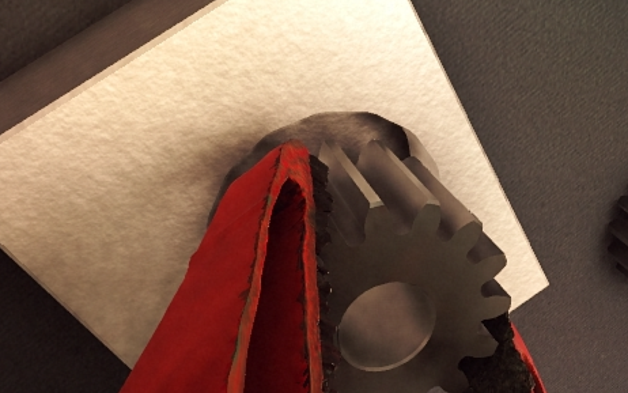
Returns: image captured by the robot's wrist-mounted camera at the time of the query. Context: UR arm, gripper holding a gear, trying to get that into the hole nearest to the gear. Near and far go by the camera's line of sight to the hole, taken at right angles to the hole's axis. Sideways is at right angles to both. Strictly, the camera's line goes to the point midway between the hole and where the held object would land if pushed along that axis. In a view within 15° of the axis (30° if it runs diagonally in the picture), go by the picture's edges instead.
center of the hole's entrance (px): (331,225)
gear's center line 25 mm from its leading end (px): (386,326)
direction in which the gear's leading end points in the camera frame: [-0.32, -0.34, 0.88]
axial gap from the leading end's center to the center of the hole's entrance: 0.25 cm
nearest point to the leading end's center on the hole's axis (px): (335,232)
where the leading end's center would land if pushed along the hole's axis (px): (336,238)

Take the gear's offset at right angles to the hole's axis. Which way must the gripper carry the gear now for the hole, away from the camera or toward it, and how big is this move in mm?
Toward the camera, 3.0 mm.

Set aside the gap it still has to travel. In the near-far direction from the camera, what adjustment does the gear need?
Move it nearer the camera.

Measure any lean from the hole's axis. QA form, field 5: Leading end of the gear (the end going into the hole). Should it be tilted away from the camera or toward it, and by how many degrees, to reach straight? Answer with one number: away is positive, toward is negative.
-3°
